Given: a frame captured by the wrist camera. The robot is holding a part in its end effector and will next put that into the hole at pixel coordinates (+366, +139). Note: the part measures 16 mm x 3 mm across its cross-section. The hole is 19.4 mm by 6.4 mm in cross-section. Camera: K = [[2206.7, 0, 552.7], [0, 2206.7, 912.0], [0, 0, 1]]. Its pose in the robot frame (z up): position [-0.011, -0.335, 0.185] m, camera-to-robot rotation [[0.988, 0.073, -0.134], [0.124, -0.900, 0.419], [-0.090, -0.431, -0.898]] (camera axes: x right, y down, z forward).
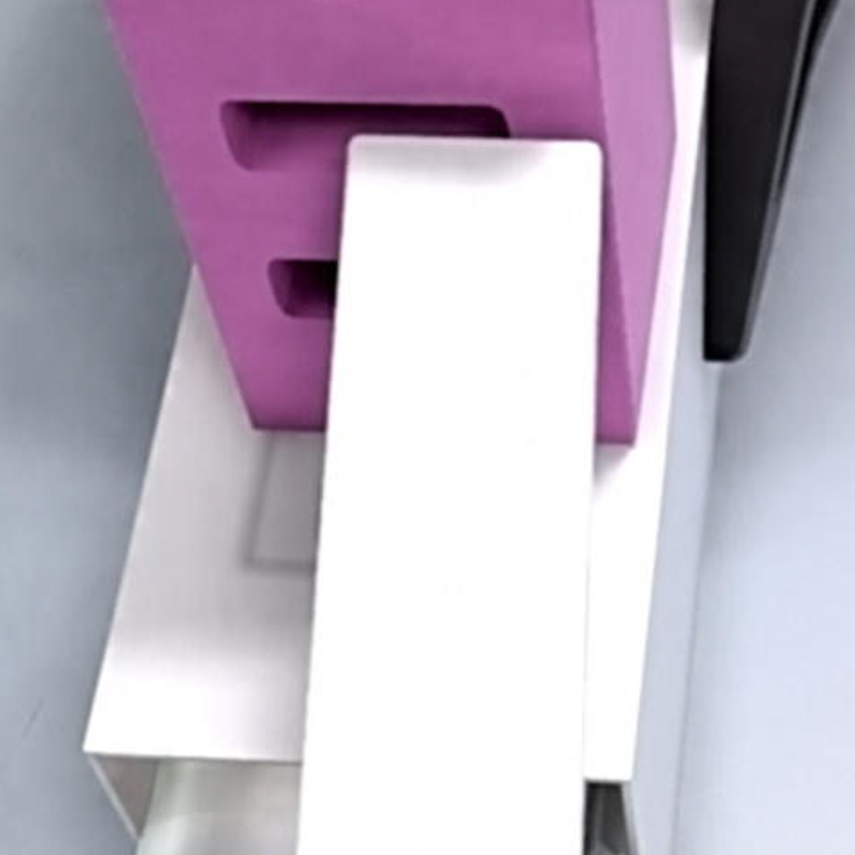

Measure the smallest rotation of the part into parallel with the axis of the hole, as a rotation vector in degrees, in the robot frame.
[-6, 0, -5]
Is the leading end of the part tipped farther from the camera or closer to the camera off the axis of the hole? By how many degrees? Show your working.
If it were straight, the part would be seen about 47° from end-on
It's seen about 52° from end-on
Its back end leans 52 - 47 = 5° farther from the camera, so its leading end points closer to the camera
Answer: Closer, 5 degrees
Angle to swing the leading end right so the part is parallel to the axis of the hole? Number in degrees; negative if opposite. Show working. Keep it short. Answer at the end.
Leading end at (475, 151)
30 mm back along its center line: (454, 571)
If it were straight, that would be at (404, 542)
The difference has a component of 56.1 px right
At about 17.14 px/mm, that's 56.1 / 17.14 = 3.3 mm
Its back end leans asin(3.3 / 30) = 6° that way, so its leading end points left
Answer: 6
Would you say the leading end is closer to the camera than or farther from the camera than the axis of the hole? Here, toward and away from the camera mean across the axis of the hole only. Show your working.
Leading end at (475, 151), hole at (366, 139)
Gap along the axis ≈ 3.7 mm
Pushed straight in, it lands at (483, 107)
Its miss has a component of 58.3 px closer to the camera
Scale that way ≈ 11.16 px/mm
Offset = 58.3 / 11.16 = 5.2 mm
Answer: Closer
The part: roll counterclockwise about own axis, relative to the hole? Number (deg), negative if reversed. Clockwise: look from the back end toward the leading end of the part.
-6
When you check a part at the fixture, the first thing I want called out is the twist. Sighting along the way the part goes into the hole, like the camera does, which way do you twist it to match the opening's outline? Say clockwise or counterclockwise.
counterclockwise
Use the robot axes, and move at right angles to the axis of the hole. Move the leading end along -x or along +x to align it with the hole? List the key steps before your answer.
Move right ≈ -7.0 mm, along [0.96, 0.00, -0.28]
Move farther from the camera ≈ 5.2 mm, along [-0.28, 0.00, -0.96]
x: -7.0 × 0.96 + 5.2 × -0.28 = -8.2 mm
Answer: -x
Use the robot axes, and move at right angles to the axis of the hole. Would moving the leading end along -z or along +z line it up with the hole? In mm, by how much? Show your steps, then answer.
Move right ≈ -7.0 mm, along [0.96, 0.00, -0.28]
Move farther from the camera ≈ 5.2 mm, along [-0.28, 0.00, -0.96]
z: -7.0 × -0.28 + 5.2 × -0.96 = -3.0 mm
Answer: -z, 3.0 mm
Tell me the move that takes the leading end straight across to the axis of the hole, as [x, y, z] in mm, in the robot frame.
[-8.2, 0.0, -3.0]
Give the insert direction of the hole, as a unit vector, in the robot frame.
[0.00, 1.00, 0.00]
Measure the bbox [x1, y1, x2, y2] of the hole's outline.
[213, 99, 516, 177]
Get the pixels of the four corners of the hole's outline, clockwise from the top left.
(213, 99), (505, 105), (516, 177), (235, 171)
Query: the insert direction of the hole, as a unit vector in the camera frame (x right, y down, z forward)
[0.12, -0.90, 0.42]
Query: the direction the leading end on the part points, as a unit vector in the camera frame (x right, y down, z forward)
[0.03, -0.94, 0.33]
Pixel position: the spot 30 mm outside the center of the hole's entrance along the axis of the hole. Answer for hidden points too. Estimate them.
(287, 513)
